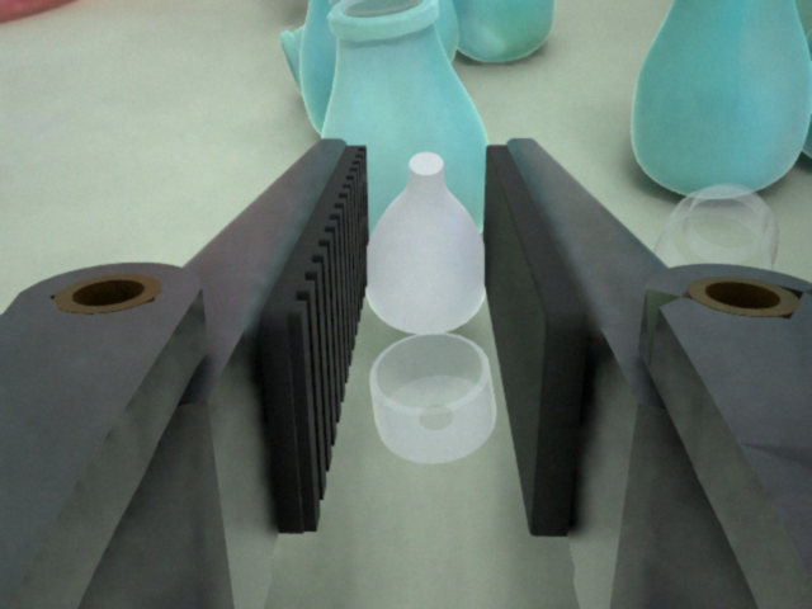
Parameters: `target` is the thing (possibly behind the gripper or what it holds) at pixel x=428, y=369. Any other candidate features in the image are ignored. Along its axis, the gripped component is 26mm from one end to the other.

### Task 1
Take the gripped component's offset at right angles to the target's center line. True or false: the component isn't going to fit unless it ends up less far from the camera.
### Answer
True

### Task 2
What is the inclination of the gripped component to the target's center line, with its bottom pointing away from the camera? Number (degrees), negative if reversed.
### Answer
+15

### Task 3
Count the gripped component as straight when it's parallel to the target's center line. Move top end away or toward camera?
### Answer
away

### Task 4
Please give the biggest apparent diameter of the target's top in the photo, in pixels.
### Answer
122 px

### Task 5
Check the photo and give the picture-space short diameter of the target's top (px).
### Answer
83 px

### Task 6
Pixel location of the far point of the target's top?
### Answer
[423, 330]

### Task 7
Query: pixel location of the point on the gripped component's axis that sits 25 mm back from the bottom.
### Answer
[426, 169]

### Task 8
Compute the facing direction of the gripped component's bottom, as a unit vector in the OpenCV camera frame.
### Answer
[0.01, 0.61, 0.79]

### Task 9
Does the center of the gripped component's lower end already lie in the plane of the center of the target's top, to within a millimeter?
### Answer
no

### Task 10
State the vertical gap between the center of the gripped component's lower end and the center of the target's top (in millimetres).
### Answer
9.0 mm

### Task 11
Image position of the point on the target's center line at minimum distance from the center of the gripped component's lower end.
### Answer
[422, 325]

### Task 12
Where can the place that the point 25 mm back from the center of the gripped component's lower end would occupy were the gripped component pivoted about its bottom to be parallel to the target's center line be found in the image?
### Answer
[405, 144]

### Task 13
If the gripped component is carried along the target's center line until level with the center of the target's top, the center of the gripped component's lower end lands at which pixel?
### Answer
[431, 328]
